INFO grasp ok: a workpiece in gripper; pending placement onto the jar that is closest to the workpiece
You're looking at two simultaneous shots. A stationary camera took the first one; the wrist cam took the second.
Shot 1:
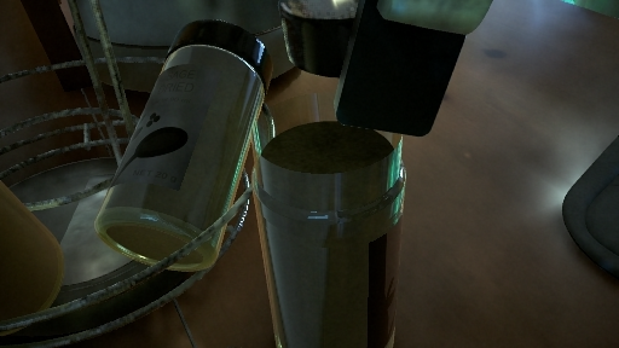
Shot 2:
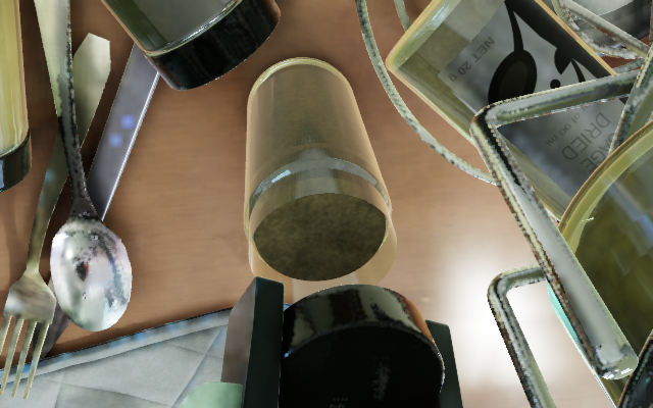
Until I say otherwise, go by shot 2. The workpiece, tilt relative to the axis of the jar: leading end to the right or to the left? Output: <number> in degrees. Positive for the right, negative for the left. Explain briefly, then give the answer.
Leading end at (343, 352)
10 mm back along its center line: (352, 382)
If it were straight, that would be at (349, 385)
The difference has a component of 3.5 px to the right
At about 4.17 px/mm, that's 3.5 / 4.17 = 0.8 mm
Its tail end leans asin(0.8 / 10) = 5° that way, so its leading end points to the left
So: -5
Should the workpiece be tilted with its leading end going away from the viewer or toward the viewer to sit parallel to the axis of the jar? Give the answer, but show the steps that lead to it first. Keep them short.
If it were straight, the workpiece would be seen about 52° from end-on
It's seen about 47° from end-on
Its tail end leans 52 - 47 = 5° toward the viewer, so its leading end points away from the viewer
So: Toward
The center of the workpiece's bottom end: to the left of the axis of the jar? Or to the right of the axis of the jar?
Right
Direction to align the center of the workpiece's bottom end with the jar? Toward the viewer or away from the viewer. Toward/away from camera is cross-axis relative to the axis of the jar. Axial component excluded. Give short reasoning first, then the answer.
Shot 2: leading end at (343, 352), jar at (320, 233)
Shot 1: leading end at (372, 38), jar at (327, 156)
Let g be the gap along the axis, d the offset away from shot 2's camera, and s the offset to the right in shot 2
s ≈ 1.3 mm
In shot 2 it looks 30.9 mm out along the axis: 0.63 g + 0.77 d - 0.01 s = 30.9
In shot 1 it looks 12.8 mm across the axis (right is positive): 0.83 d - 0.56 s = 12.8
Solving: g = 29.1 mm, d = 16.3 mm
So: Toward
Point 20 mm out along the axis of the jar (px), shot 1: (324, 91)
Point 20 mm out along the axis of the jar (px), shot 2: (328, 283)
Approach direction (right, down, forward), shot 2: [-0.10, -0.58, 0.80]
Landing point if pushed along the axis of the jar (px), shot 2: (331, 274)
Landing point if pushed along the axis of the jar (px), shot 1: (370, 134)
